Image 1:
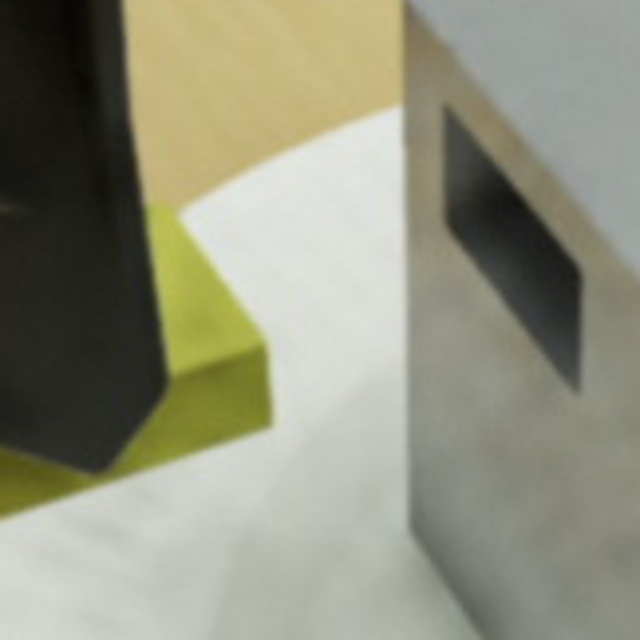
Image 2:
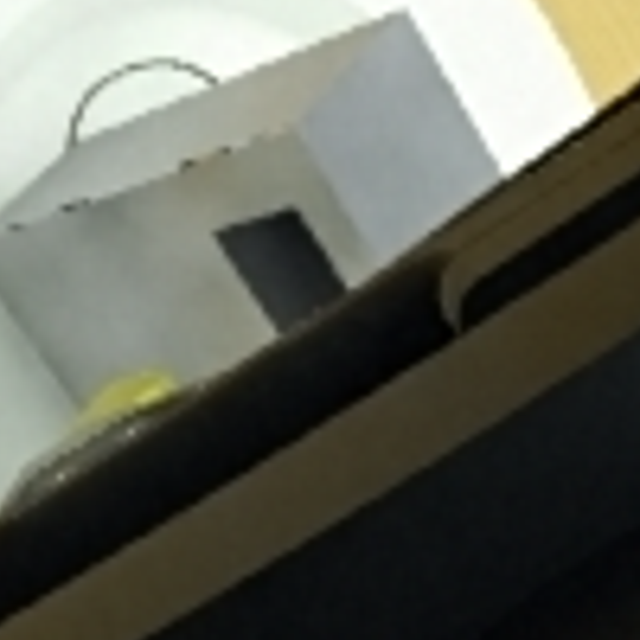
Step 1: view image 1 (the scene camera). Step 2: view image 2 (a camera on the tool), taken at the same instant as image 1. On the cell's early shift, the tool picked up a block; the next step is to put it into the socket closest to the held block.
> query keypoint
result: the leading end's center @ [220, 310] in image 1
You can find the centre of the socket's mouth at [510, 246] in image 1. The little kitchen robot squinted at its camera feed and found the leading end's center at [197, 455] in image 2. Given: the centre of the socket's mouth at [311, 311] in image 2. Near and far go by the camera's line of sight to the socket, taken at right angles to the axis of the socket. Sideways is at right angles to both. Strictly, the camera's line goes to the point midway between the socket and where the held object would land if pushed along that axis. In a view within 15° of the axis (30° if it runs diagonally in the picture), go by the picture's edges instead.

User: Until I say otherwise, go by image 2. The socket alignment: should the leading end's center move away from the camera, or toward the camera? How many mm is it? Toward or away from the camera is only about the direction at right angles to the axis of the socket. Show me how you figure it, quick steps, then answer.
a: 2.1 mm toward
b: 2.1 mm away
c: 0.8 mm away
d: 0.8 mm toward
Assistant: Image 2: leading end at [197, 455], socket at [311, 311]
Image 1: leading end at [220, 310], socket at [510, 246]
Let g be the gap along the axis, d the offset away from image 2's camera, and s the offset to the right in image 2
s ≈ 0.3 mm
In image 2 it looks 22.9 mm out along the axis: 0.75 g + 0.66 d = 22.9
In image 1 it looks -2.0 mm across the axis (down is positive): 0.97 d + 0.25 s = -2.0
Solving: g = 32.4 mm, d = -2.1 mm
Answer: b
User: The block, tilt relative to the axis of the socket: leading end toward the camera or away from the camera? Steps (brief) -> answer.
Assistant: Leading end at [197, 455]
10 mm back along its center line: [152, 508]
If it were straight, that would be at [153, 507]
The difference has a component of 1.5 px away from the camera
At about 4.3 px/mm, that's 1.5 / 4.3 = 0.3 mm
Its back end leans asin(0.3 / 10) = 2° that way, so its leading end points toward the camera
Answer: Toward
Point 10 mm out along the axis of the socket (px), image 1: [422, 272]
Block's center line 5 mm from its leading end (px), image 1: [175, 325]
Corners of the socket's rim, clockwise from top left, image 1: [443, 98], [582, 271], [580, 401], [444, 224]
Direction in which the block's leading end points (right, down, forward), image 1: [0.93, -0.26, 0.25]
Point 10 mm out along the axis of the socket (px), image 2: [276, 354]
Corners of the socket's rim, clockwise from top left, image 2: [210, 231], [296, 205], [411, 391], [324, 406]
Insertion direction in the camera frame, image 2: [0.55, -0.59, 0.59]
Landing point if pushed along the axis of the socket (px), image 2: [319, 304]
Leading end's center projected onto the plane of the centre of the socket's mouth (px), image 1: [507, 227]
